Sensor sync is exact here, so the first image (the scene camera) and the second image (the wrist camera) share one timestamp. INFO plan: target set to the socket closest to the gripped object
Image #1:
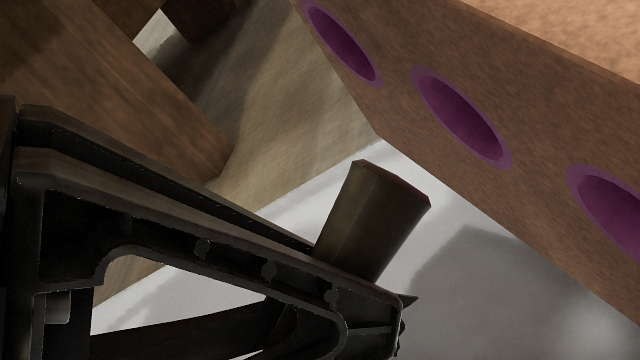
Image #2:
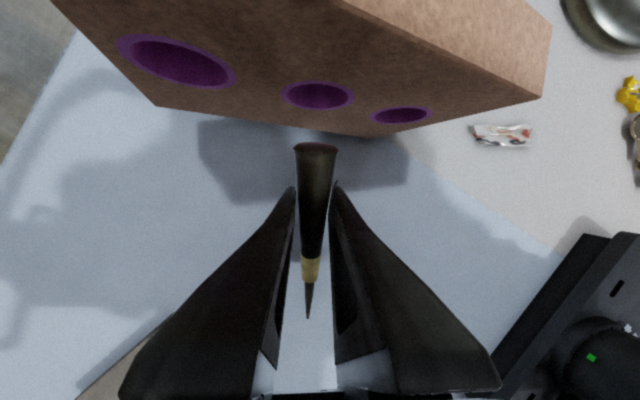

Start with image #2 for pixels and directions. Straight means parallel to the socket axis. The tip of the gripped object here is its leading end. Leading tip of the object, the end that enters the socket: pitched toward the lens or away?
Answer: Toward the lens
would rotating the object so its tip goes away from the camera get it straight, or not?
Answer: yes
